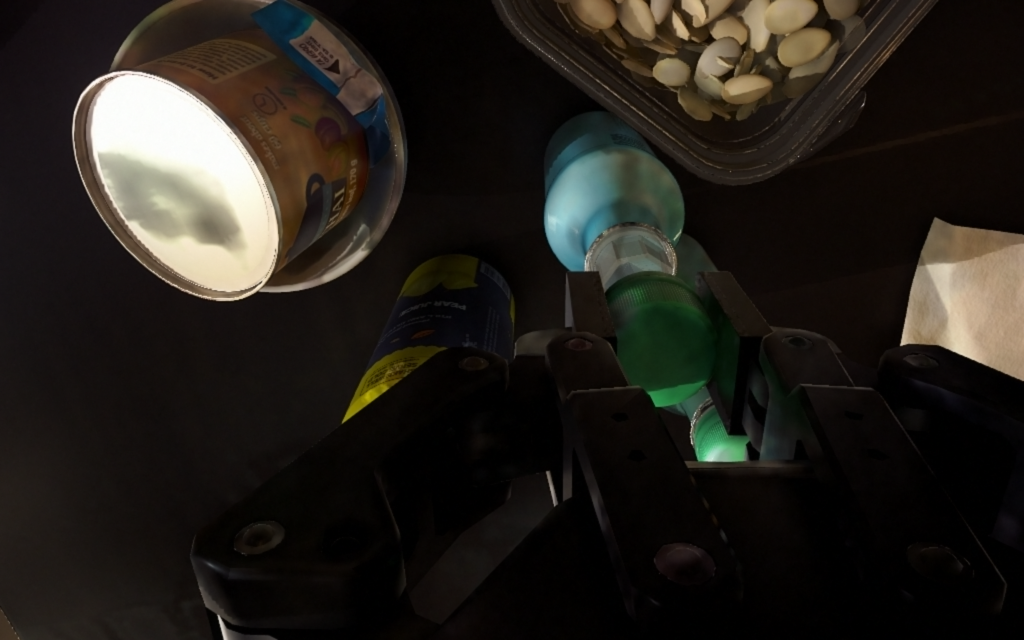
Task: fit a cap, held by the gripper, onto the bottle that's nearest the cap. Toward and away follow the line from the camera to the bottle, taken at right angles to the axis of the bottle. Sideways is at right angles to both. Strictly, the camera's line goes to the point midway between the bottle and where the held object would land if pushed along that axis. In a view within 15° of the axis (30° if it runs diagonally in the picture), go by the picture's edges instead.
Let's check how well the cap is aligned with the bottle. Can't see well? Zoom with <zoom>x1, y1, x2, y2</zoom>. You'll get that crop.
<zoom>540, 190, 780, 430</zoom>
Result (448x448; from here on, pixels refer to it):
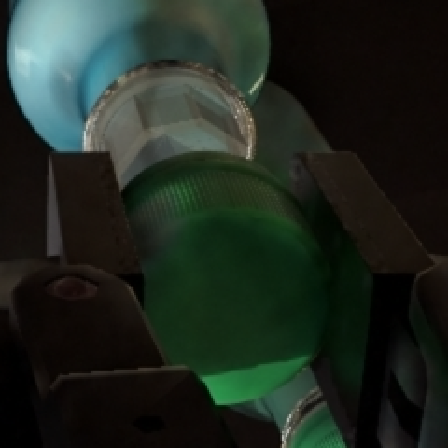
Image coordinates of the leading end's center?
[199, 243]
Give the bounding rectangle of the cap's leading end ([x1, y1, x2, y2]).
[99, 149, 299, 331]
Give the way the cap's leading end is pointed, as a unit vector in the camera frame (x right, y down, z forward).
[0.01, -0.41, 0.91]
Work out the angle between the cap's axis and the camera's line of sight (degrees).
26°
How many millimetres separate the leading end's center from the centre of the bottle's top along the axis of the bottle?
23 mm
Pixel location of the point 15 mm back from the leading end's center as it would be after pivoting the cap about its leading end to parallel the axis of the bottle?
[217, 297]
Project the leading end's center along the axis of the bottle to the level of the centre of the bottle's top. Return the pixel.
[175, 175]
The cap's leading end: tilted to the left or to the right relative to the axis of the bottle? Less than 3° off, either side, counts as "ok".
ok
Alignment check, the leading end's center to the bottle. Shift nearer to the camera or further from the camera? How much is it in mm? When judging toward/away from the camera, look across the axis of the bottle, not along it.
Further, 2 mm
